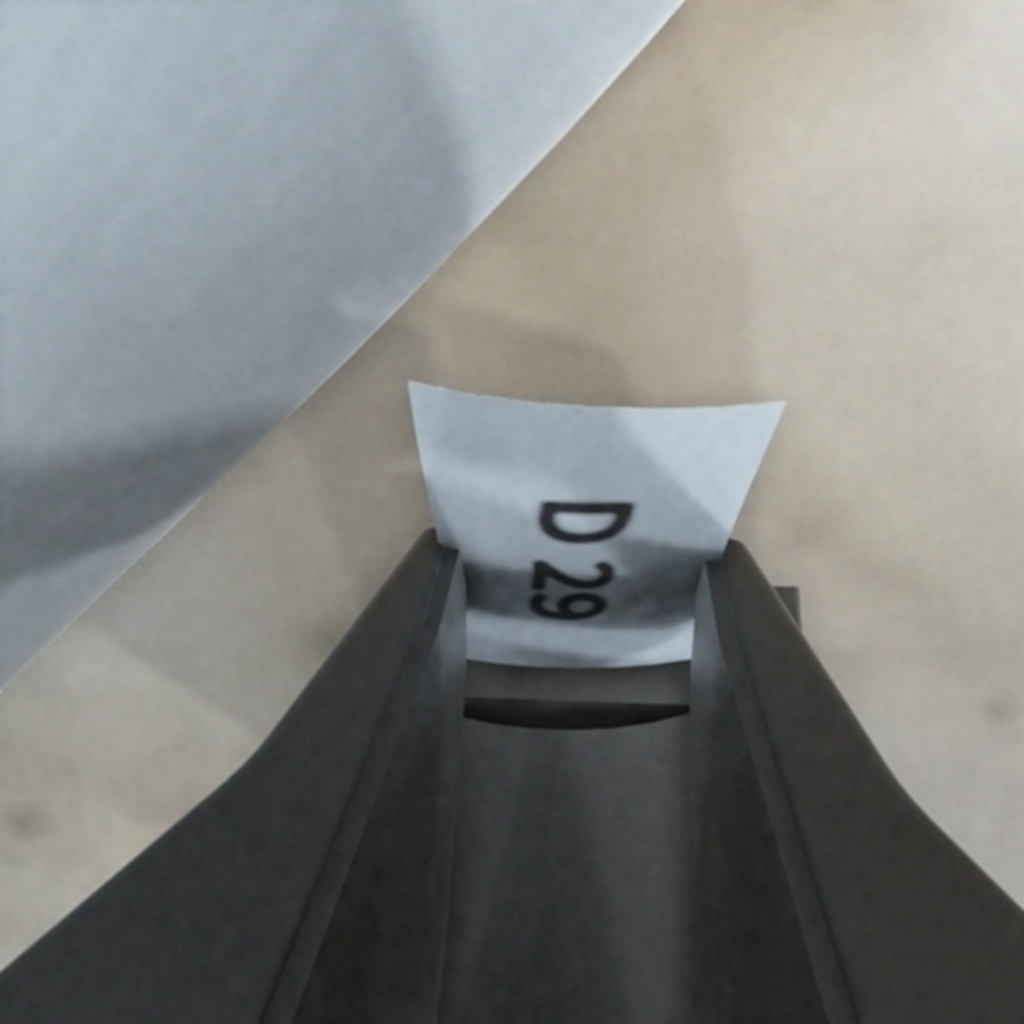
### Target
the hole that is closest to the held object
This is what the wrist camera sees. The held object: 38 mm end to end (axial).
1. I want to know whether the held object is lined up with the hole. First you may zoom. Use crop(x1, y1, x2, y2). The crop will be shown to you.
crop(370, 310, 880, 820)
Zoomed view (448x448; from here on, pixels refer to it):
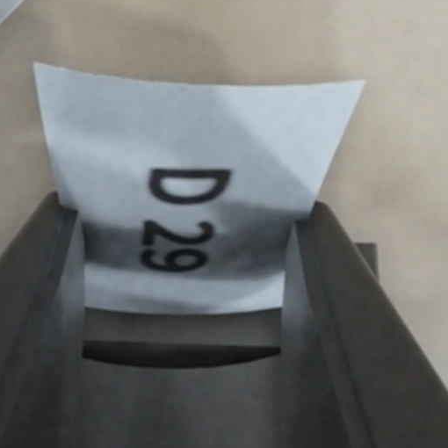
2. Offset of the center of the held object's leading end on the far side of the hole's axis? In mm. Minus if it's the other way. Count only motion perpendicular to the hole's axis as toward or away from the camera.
3.5
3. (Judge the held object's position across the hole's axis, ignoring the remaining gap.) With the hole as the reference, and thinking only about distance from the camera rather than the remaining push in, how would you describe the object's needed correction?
Closer to the camera
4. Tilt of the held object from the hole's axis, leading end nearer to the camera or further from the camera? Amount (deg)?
1.3° further
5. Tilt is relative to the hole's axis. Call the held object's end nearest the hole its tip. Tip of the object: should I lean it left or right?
Right.
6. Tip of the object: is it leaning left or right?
Left.
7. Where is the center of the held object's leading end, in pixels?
(179, 311)
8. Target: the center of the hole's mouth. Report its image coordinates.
(174, 355)
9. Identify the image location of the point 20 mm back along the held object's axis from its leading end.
(189, 213)
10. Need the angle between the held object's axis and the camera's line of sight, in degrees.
20.8
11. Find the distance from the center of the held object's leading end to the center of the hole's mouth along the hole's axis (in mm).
1.7
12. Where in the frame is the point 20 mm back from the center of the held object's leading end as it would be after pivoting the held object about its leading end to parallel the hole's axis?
(168, 209)
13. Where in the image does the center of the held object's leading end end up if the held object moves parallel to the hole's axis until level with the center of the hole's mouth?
(179, 318)
